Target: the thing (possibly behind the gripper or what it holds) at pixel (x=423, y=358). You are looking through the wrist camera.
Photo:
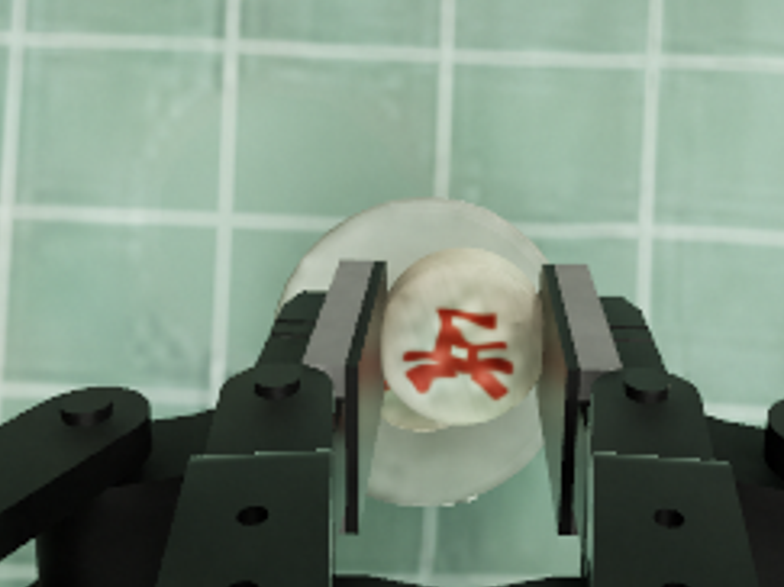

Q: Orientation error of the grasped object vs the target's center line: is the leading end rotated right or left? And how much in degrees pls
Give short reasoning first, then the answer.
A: Leading end at [462, 322]
10 mm back along its center line: [462, 348]
If it were straight, that would be at [462, 330]
The difference has a component of 0.2 px right
At about 6.93 px/mm, that's 0.2 / 6.93 = 0.0 mm
Its tail end leans asin(0.0 / 10) = 0° that way
=> 0°
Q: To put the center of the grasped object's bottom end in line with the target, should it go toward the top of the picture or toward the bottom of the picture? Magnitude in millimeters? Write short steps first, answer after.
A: Leading end at [462, 322], target at [423, 358]
Gap along the axis ≈ 17.7 mm
Pushed straight on, it lands at [463, 309]
Its miss has a component of 49.3 px toward the top of the picture
Scale that way ≈ 5.92 px/mm
Offset = 49.3 / 5.92 = 8.3 mm
=> Down, 8.3 mm
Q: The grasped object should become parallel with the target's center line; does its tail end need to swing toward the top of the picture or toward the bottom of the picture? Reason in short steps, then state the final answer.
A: Leading end at [462, 322]
10 mm back along its center line: [462, 348]
If it were straight, that would be at [462, 330]
The difference has a component of 18.7 px toward the bottom of the picture
At about 7.0 px/mm, that's 18.7 / 7.0 = 2.7 mm
Its tail end leans asin(2.7 / 10) = 16° that way, so its leading end points toward the top of the picture
=> Up
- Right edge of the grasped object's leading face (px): [543, 321]
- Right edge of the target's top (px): [496, 358]
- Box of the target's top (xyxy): [350, 285, 495, 431]
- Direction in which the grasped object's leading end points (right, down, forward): [-0.04, -0.20, 0.98]
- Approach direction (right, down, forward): [-0.04, 0.06, 1.00]
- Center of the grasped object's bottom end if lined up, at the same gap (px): [418, 377]
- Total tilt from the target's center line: 15°
